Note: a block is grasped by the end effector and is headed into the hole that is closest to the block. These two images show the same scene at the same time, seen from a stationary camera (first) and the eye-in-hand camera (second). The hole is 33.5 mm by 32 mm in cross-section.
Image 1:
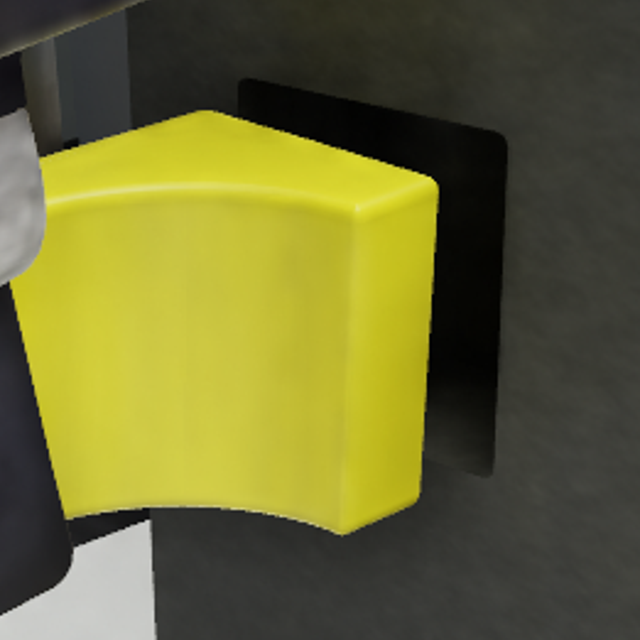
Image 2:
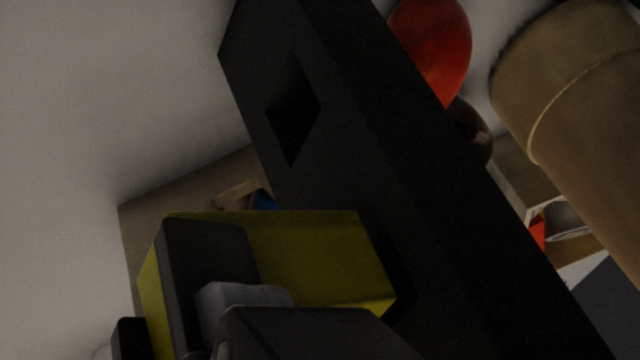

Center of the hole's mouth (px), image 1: [360, 278]
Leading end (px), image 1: [313, 304]
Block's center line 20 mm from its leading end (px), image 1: [145, 367]
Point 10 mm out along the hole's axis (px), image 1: [285, 311]
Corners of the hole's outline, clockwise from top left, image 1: [232, 68], [508, 135], [492, 491], [239, 395]
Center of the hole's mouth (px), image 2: [372, 278]
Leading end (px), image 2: [353, 279]
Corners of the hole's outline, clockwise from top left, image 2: [373, 203], [421, 296], [370, 352], [331, 263]
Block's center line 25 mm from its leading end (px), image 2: [282, 286]
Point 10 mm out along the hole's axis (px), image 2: [345, 281]
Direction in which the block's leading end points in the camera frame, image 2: [0.82, 0.01, 0.57]
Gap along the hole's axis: 0.0066 m
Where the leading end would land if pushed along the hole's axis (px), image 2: [371, 277]
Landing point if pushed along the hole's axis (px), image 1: [362, 282]
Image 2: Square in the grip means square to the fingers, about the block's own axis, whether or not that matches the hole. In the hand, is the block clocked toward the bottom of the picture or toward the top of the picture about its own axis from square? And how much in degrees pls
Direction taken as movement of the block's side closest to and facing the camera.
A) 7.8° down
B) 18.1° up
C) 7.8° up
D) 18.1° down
A
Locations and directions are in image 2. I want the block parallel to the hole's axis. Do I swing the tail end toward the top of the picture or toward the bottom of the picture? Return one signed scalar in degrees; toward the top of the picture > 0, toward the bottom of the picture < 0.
-0.4
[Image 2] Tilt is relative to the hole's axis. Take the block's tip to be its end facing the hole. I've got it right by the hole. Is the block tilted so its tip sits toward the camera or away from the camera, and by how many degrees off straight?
Tip away from the camera, 3.3°
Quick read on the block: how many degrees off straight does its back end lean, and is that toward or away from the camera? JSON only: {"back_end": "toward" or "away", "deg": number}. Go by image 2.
{"back_end": "toward", "deg": 3.3}
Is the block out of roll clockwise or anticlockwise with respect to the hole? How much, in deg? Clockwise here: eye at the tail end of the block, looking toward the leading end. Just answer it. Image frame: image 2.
1.4° clockwise
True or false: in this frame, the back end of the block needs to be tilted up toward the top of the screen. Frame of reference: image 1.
False
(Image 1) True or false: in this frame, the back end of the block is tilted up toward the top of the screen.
True
